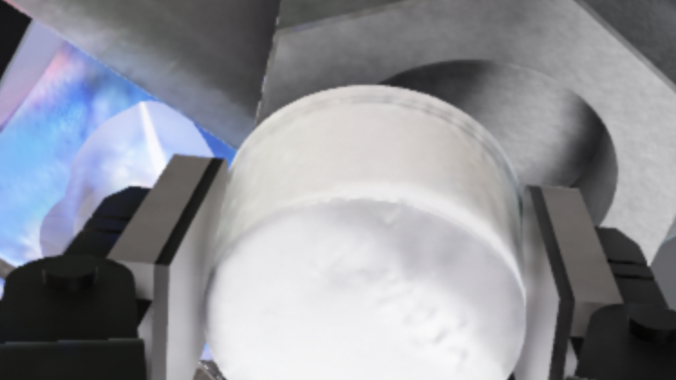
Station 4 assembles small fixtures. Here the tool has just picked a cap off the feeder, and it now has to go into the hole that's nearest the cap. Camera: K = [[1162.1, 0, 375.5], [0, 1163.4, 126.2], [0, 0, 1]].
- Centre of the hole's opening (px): (467, 181)
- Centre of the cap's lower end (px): (372, 214)
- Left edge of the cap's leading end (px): (223, 210)
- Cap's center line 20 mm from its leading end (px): (365, 311)
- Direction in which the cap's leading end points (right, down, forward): [0.04, -0.53, 0.85]
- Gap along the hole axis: 7.7 mm
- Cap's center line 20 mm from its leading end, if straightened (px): (364, 324)
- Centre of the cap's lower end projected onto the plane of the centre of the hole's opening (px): (374, 177)

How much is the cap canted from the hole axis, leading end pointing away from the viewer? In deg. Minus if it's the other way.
6

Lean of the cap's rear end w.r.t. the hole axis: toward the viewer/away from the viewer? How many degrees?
Toward, 6°

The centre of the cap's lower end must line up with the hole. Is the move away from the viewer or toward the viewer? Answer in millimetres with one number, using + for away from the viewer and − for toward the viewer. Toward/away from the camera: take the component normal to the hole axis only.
0.5

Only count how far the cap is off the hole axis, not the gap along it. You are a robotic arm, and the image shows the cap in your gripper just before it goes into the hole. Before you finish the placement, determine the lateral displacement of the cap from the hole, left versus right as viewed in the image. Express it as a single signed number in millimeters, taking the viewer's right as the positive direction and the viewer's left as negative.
-13.1 mm

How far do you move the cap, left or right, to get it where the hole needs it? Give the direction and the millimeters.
13.1 mm right
